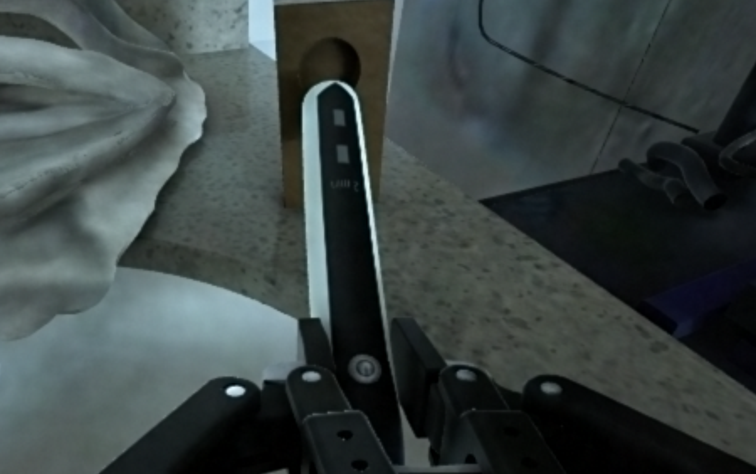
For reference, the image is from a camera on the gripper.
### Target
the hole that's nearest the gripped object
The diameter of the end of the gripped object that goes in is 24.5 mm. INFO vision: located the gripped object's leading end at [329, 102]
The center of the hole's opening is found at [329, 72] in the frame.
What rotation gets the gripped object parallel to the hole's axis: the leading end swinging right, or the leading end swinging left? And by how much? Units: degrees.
Left, 6 degrees
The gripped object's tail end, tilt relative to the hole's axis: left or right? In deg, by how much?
Left, 6 degrees
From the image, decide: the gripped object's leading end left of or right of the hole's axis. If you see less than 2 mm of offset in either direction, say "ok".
Left
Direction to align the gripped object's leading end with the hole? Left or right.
Right
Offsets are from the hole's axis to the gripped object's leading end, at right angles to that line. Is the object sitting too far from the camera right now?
Yes
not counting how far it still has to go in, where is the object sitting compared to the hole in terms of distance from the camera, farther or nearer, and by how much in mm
farther, 5 mm
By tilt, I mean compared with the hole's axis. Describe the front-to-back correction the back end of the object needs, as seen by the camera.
Leaning toward the camera
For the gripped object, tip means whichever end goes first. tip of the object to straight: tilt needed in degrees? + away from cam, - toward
+20°
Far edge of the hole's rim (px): [337, 102]
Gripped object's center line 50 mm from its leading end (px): [338, 195]
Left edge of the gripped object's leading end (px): [303, 109]
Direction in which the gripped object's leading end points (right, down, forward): [-0.03, -0.89, 0.46]
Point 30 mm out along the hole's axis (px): [336, 97]
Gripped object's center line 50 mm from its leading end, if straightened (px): [343, 155]
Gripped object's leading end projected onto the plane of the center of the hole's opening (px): [325, 86]
